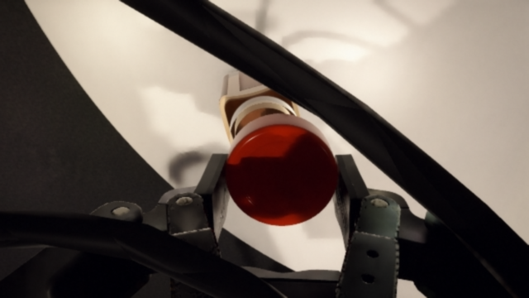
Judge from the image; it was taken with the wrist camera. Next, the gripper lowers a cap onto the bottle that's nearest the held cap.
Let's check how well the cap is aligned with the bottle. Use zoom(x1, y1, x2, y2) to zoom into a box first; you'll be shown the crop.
zoom(180, 40, 370, 230)
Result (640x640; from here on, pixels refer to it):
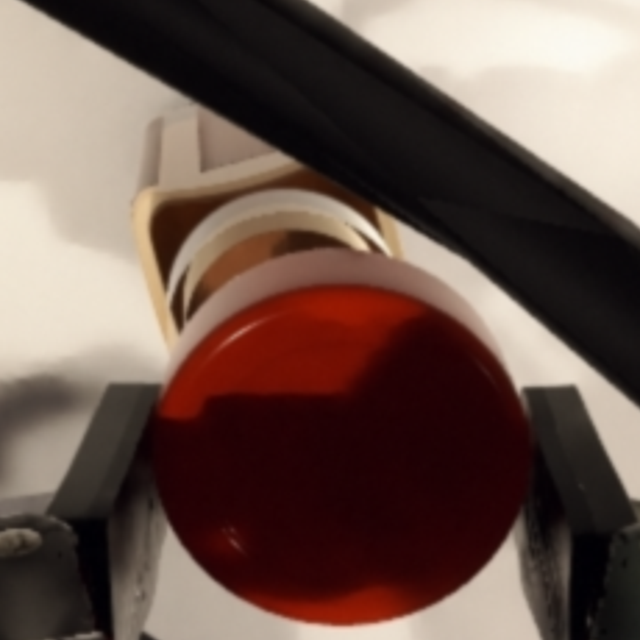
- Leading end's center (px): (336, 416)
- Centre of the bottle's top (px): (292, 334)
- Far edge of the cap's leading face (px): (370, 566)
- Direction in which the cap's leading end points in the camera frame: [0.01, -0.37, 0.93]
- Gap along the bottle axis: 36 mm
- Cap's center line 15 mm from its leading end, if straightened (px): (350, 467)
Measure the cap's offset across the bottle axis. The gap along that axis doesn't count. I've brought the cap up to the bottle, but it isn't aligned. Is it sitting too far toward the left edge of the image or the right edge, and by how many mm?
The right edge, 3 mm
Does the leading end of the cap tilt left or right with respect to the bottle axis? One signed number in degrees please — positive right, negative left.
+5
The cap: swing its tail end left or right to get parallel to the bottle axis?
Right
